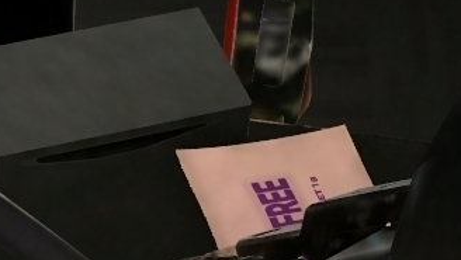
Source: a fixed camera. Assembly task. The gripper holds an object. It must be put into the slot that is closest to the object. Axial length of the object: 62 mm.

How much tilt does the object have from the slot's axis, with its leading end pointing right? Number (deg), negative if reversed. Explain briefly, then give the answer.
Leading end at (260, 139)
20 mm back along its center line: (291, 210)
If it were straight, that would be at (298, 207)
The difference has a component of 7.5 px left
At about 5.15 px/mm, that's 7.5 / 5.15 = 1.5 mm
Its rear end leans asin(1.5 / 20) = 4° that way, so its leading end points right
Answer: 4
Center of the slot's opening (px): (121, 147)
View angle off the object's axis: 49 degrees
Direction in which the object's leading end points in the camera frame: [-0.29, -0.69, 0.66]

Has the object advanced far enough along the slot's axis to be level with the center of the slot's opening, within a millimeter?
No
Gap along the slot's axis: 13.6 mm
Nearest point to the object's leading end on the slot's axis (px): (145, 192)
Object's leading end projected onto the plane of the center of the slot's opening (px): (235, 94)
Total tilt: 4 degrees
